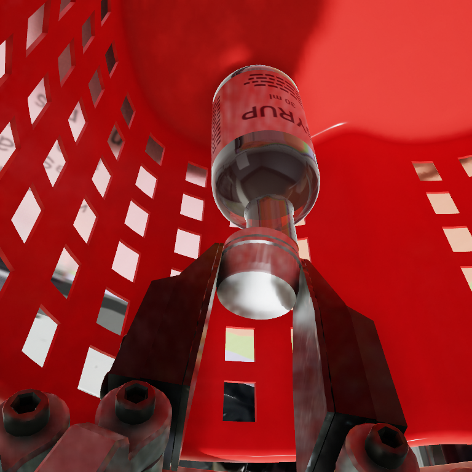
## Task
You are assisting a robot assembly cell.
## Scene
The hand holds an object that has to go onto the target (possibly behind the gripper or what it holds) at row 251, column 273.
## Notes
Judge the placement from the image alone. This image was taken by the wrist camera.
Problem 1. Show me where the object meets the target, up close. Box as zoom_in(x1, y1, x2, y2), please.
zoom_in(190, 200, 350, 360)
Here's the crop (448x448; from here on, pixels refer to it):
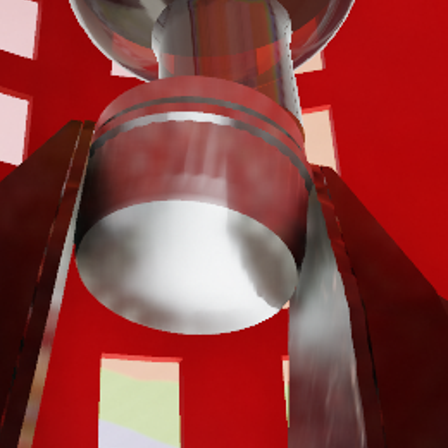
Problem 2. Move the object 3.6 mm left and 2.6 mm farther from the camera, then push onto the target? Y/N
No. That move goes the wrong way. Swing the object's tail end 8.0 deg right and 2.3 deg farther from the camera, pivoting on its leading end. Move the object 3.6 mm right and 2.6 mm farther from the camera. Then push it straight on.
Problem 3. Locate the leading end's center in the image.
(198, 149)
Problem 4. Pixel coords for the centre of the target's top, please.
(234, 145)
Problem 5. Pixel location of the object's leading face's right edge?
(307, 149)
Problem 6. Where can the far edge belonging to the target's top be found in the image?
(238, 189)
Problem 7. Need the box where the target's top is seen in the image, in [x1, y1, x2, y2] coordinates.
[164, 96, 304, 188]
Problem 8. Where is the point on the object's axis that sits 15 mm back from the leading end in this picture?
(186, 270)
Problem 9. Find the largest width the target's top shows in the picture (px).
141 px
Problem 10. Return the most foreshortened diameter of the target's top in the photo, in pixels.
91 px
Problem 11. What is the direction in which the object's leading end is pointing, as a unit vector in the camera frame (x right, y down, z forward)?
[0.11, -0.71, 0.70]
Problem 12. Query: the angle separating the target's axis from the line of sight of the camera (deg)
49.3 deg
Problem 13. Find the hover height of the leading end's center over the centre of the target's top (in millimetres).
2.4 mm
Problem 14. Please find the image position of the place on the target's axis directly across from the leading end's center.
(236, 162)
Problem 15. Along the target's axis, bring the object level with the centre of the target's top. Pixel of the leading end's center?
(196, 131)
